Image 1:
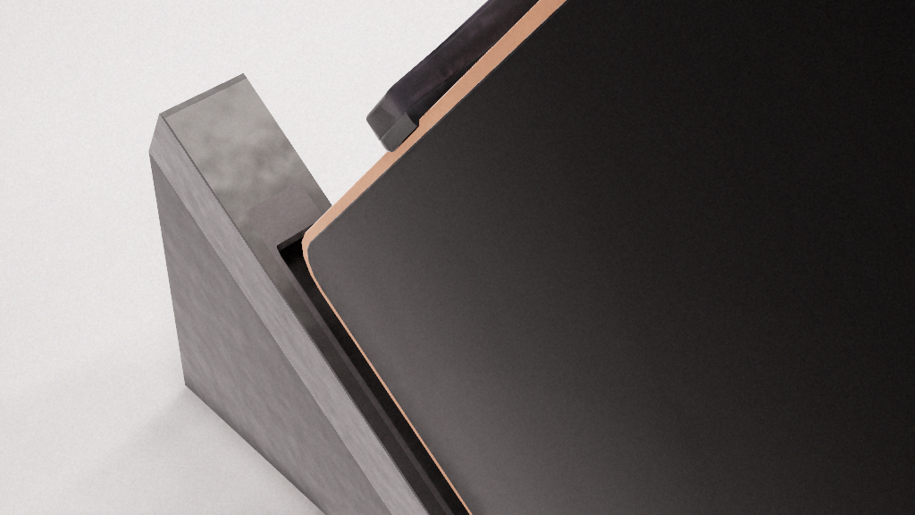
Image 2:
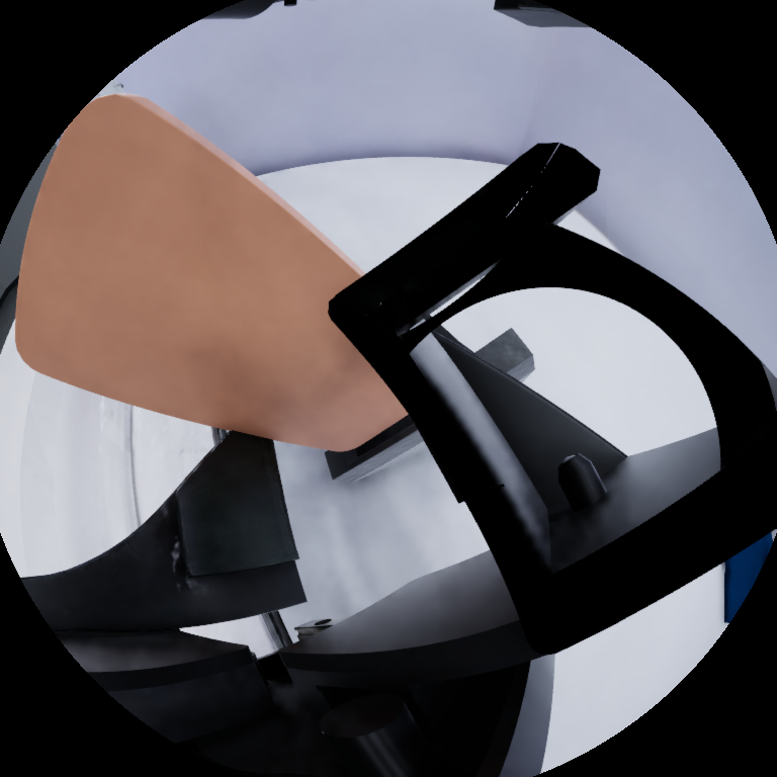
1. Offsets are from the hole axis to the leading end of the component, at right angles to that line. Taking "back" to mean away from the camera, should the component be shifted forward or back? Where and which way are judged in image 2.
forward
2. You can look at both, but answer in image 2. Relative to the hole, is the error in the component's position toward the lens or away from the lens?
Away from the lens
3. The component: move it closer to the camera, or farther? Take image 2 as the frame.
Closer
